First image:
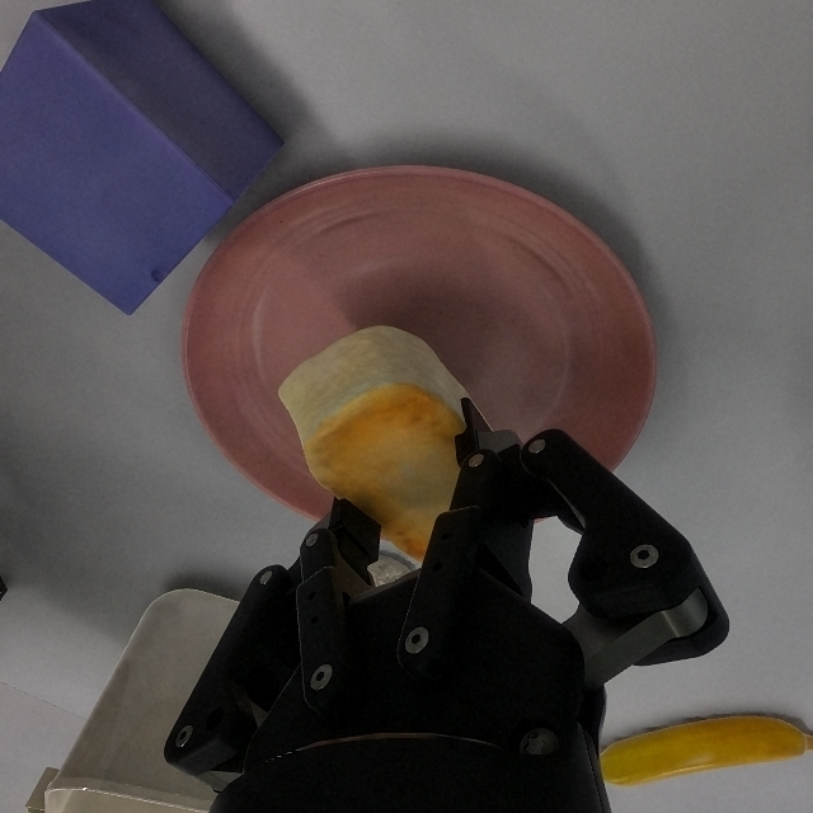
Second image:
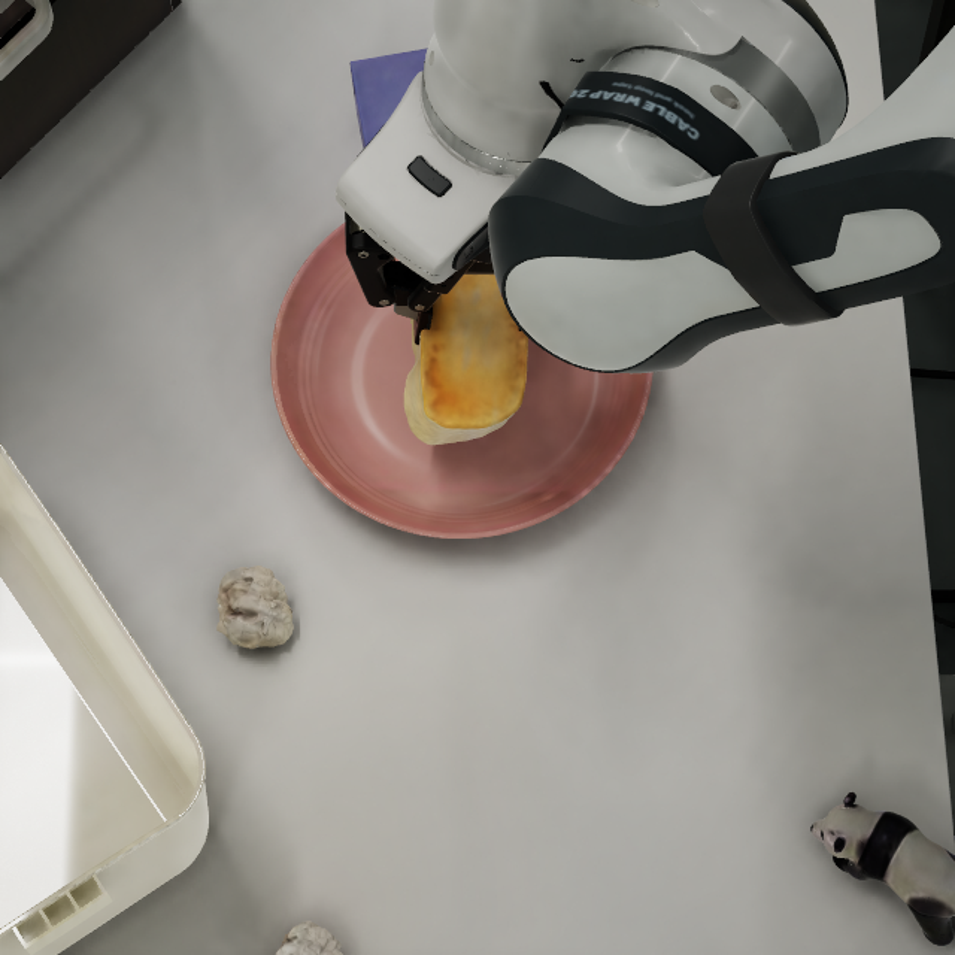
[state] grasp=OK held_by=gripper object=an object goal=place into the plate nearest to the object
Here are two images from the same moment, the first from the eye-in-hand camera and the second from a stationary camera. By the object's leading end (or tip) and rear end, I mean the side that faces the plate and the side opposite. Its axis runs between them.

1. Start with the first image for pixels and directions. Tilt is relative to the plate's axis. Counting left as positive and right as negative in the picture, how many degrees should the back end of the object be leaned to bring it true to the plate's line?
13°
